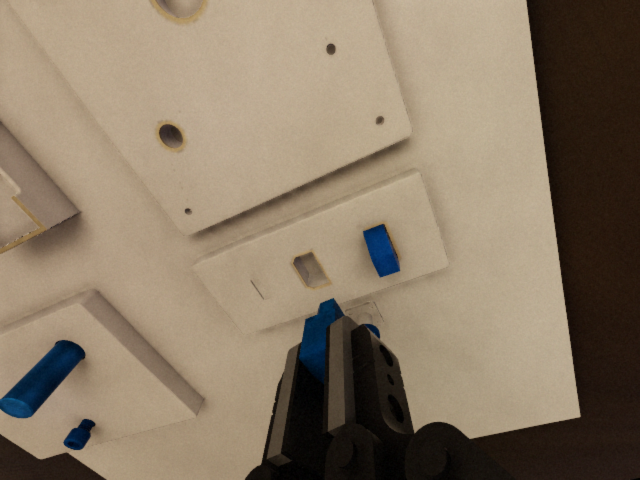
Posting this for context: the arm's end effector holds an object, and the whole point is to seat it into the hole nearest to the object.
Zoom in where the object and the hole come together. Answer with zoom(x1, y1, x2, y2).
zoom(240, 210, 380, 350)
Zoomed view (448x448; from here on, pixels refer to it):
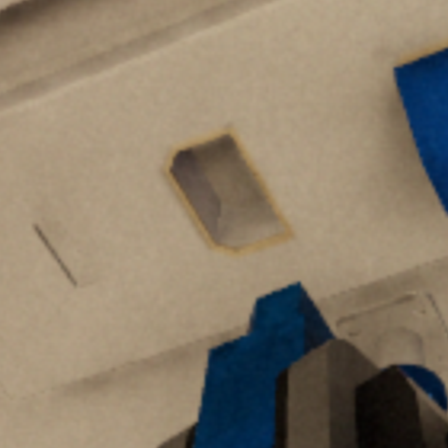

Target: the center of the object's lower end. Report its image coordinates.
[303, 341]

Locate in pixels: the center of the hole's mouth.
[225, 197]

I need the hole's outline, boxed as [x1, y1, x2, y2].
[171, 136, 284, 249]

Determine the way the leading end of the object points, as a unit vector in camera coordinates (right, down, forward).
[0.07, -0.47, 0.88]

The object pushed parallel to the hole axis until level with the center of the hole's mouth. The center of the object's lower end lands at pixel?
[303, 184]

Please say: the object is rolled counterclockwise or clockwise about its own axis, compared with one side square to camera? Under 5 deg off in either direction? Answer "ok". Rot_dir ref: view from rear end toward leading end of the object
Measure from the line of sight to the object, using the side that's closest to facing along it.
Counterclockwise

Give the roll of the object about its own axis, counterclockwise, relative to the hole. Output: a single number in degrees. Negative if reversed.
3.3

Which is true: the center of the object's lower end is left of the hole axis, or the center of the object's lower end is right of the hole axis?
Right

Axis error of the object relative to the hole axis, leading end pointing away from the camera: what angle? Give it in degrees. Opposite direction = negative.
0.4

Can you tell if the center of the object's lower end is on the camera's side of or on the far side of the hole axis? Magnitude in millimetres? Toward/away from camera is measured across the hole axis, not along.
3 mm to the camera's side
